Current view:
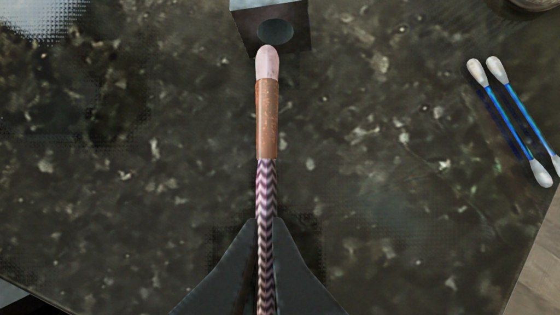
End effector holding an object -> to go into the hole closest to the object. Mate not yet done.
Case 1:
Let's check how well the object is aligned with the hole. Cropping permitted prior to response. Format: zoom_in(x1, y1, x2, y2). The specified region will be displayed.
zoom_in(190, 0, 340, 150)
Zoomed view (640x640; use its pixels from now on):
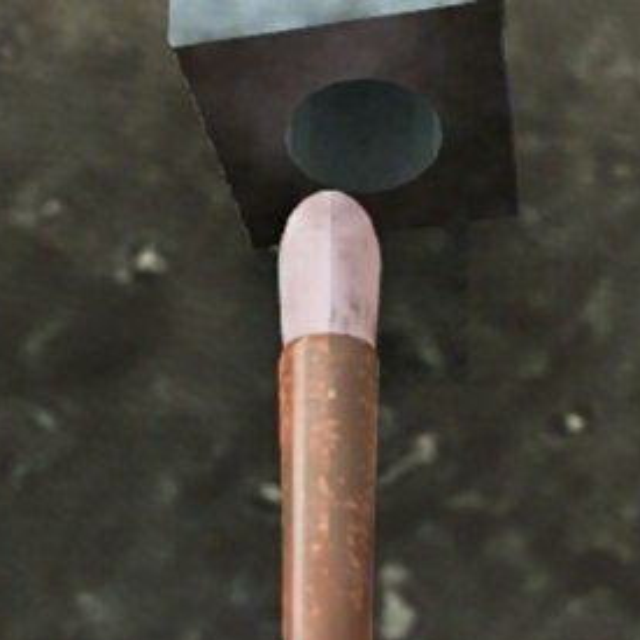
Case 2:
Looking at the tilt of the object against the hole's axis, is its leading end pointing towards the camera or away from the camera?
towards
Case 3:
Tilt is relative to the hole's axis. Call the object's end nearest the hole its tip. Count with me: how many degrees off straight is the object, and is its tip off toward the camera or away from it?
10 degrees, toward the camera.
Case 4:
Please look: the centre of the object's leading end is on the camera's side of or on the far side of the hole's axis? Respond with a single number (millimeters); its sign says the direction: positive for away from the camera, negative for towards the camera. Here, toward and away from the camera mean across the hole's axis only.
3
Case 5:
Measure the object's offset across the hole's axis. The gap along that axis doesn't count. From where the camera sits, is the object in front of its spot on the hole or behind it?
behind
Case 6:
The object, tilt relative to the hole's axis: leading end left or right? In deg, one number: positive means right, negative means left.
1
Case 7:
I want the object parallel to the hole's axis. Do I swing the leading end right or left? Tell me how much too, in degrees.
left, 1 deg
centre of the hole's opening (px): [363, 139]
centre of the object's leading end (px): [330, 196]
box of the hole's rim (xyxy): [286, 79, 441, 192]
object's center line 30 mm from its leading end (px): [328, 502]
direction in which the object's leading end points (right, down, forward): [0.00, -0.99, 0.16]
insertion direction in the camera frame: [-0.02, -0.94, 0.33]
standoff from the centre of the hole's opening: 4 mm
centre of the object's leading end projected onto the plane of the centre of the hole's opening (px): [330, 165]
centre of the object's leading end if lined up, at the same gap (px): [364, 170]
